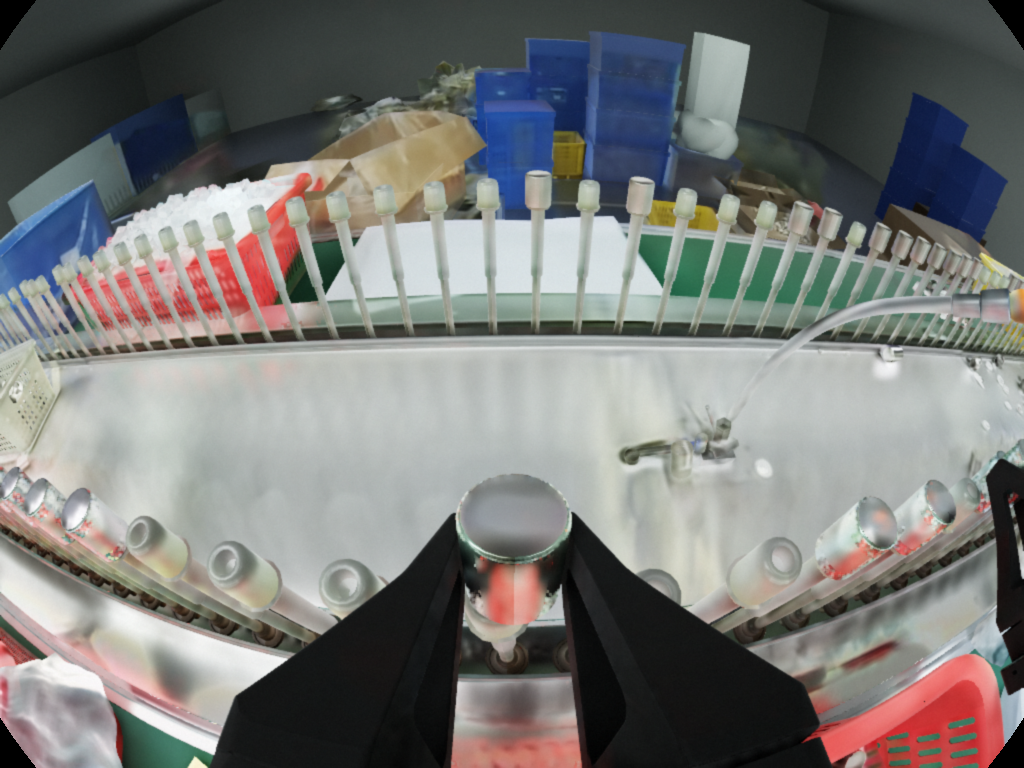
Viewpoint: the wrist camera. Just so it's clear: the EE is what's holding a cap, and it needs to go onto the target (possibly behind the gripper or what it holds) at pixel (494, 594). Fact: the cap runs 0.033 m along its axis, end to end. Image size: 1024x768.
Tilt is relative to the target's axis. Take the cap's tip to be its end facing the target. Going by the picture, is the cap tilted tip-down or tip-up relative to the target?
tip-down
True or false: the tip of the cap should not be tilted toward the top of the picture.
False
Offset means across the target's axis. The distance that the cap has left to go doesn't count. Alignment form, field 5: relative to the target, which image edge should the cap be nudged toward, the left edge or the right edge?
Left edge
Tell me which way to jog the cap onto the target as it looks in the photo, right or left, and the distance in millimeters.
Left, 5.7 millimeters
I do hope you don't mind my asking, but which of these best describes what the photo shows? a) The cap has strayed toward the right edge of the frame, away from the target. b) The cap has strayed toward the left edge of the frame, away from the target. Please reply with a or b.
a
